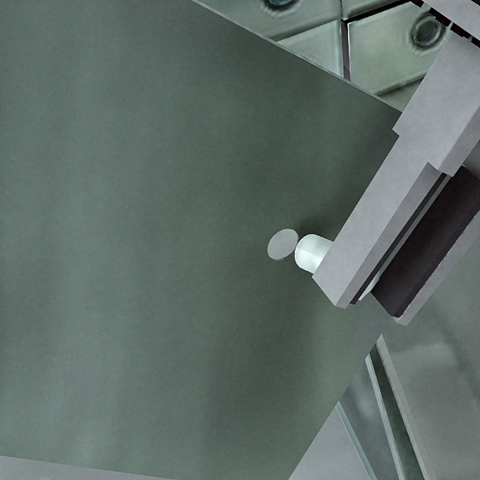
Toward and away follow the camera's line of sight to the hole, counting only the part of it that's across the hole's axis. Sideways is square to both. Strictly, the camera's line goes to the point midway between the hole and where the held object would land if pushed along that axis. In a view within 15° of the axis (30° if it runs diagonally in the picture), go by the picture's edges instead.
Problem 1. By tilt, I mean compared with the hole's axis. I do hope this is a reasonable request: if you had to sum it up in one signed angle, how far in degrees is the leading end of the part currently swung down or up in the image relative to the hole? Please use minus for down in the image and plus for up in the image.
-13.3°
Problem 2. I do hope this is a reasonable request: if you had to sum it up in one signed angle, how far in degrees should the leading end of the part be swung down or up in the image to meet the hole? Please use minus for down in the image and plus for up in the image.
+13.3°
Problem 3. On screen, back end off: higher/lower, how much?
Higher, 13.3°
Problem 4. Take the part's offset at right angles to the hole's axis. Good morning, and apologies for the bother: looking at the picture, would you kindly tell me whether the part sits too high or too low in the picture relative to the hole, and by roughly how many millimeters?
Too high, by 3.8 mm
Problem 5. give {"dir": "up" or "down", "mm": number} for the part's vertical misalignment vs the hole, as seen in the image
{"dir": "up", "mm": 3.8}
